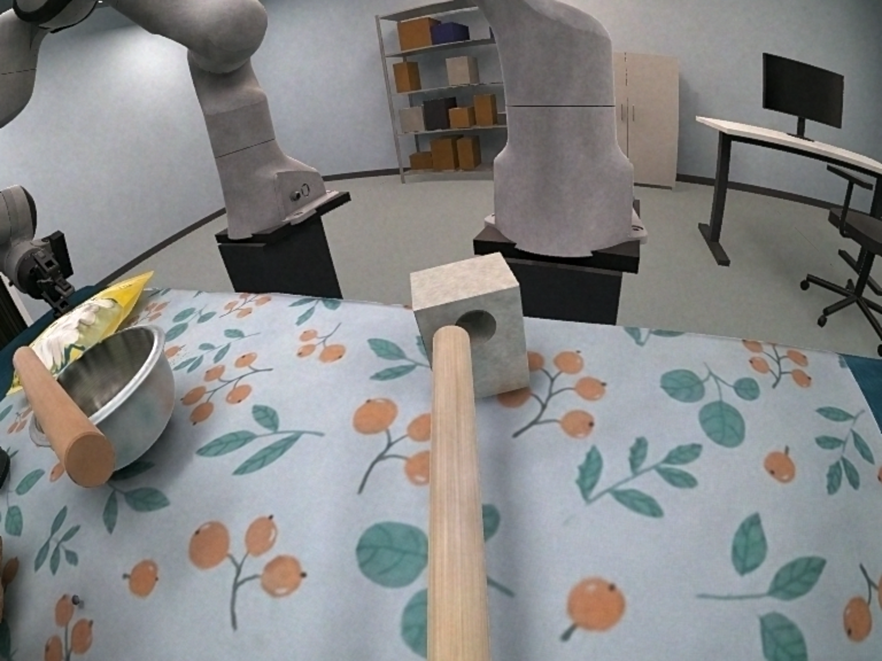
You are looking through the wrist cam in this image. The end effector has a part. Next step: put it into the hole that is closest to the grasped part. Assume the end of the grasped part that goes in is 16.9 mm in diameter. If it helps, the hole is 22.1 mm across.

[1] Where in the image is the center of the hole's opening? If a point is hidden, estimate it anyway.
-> (475, 328)
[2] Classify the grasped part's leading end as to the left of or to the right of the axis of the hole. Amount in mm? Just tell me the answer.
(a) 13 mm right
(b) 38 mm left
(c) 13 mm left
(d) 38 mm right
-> c
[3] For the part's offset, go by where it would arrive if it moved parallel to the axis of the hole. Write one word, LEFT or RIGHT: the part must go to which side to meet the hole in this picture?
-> RIGHT
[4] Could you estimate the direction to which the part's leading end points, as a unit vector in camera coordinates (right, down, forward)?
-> [0.00, -0.62, 0.79]
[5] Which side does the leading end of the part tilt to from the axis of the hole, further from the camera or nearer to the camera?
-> nearer
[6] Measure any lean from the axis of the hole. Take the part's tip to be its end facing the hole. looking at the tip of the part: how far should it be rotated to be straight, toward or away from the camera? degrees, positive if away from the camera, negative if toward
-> +3°
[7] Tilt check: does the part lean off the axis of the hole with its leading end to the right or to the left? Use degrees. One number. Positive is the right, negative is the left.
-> 7
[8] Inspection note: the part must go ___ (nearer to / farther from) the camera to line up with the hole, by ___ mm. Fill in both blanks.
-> Farther from, 9 mm
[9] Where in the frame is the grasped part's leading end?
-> (451, 338)
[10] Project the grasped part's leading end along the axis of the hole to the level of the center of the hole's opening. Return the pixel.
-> (447, 320)
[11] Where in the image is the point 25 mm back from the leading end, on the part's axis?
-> (452, 376)
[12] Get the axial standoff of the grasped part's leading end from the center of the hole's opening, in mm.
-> 16 mm
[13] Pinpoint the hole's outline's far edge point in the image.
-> (479, 344)
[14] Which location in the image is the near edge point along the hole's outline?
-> (471, 310)
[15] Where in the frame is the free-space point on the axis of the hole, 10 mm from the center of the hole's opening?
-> (479, 339)
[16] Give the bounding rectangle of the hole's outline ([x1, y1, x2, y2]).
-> [454, 310, 496, 345]
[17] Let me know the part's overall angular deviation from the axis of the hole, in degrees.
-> 7°
